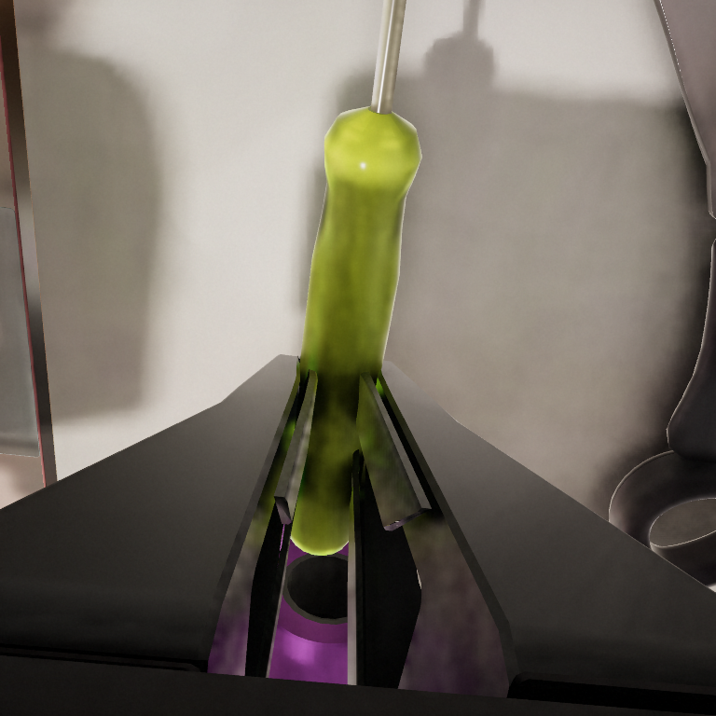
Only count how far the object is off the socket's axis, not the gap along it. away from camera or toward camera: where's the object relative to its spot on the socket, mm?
toward camera, 7 mm
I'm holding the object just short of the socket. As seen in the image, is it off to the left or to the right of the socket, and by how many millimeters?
To the left, 3 mm
